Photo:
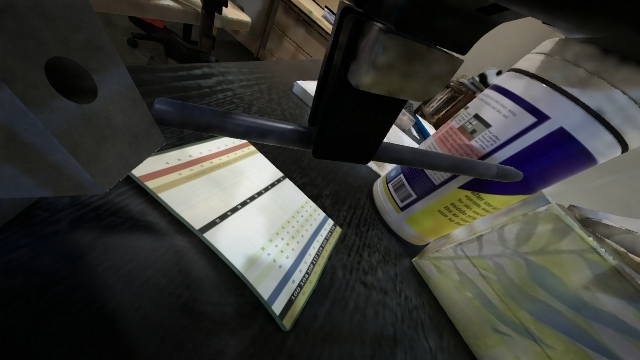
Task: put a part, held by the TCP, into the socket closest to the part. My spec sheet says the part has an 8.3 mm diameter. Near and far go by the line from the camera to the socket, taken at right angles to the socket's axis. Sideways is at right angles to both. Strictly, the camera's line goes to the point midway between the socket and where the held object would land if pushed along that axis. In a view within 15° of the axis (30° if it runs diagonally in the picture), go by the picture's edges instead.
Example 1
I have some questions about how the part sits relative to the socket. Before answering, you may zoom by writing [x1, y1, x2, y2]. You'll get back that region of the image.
[40, 0, 320, 280]
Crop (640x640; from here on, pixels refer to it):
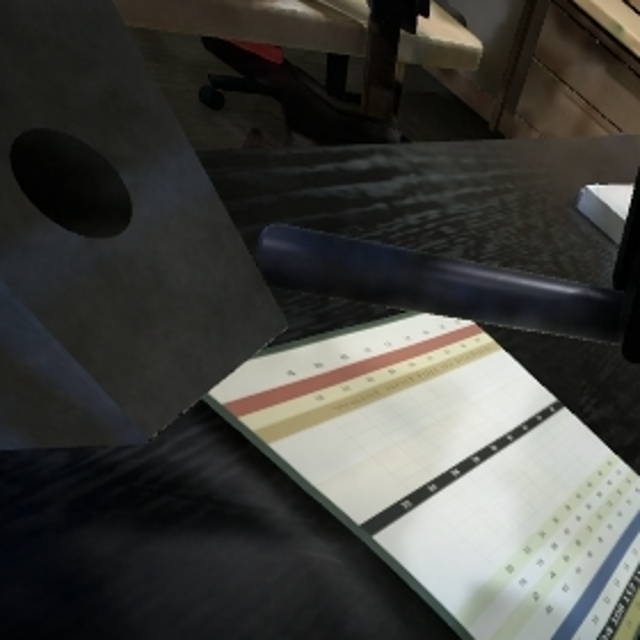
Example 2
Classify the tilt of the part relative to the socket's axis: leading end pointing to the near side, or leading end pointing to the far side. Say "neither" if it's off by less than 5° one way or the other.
near side
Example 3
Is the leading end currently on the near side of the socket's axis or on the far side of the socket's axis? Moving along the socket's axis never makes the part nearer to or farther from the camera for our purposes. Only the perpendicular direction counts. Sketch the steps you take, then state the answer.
Leading end at [272, 256], socket at [77, 186]
Gap along the axis ≈ 15.8 mm
Pushed straight in, it lands at [143, 258]
Its miss has a component of 31.3 px to the far side
Scale that way ≈ 8.71 px/mm
Offset = 31.3 / 8.71 = 3.6 mm
Final answer: far side
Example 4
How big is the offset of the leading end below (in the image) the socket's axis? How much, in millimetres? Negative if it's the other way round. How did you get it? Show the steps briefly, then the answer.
Leading end at [272, 256], socket at [77, 186]
Gap along the axis ≈ 15.8 mm
Pushed straight in, it lands at [143, 258]
Its miss has a component of 79.6 px toward the bottom of the picture
Scale that way ≈ 10.05 px/mm
Offset = 79.6 / 10.05 = 7.9 mm
Final answer: +7.9
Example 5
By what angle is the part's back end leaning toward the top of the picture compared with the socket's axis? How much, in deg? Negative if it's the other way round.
-13
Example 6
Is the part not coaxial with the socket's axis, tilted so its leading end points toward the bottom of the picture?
no
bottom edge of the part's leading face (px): [275, 288]
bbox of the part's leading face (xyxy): [253, 221, 289, 288]
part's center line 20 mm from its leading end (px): [440, 285]
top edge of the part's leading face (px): [269, 221]
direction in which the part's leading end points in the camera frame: [-0.96, -0.12, -0.27]
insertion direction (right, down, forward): [-1.00, 0.04, -0.05]
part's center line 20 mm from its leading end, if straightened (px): [431, 253]
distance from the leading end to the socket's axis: 8.7 mm
